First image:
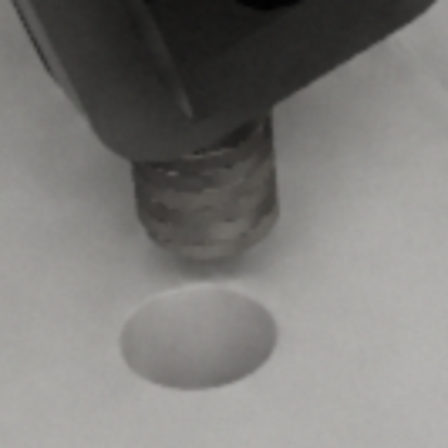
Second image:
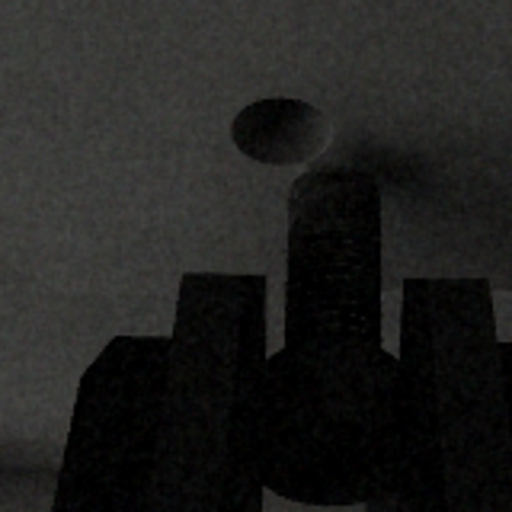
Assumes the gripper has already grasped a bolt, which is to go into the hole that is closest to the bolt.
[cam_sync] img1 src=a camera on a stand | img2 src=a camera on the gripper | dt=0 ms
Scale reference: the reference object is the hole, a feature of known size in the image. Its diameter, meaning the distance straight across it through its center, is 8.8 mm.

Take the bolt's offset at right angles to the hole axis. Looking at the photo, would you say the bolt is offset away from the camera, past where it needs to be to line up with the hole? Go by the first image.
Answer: Yes

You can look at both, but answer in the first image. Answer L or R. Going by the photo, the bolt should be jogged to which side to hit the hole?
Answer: L

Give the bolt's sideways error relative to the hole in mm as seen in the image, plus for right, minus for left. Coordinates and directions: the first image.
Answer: +1 mm

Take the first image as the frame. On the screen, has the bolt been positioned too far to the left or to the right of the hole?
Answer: It has been positioned too far to the right.
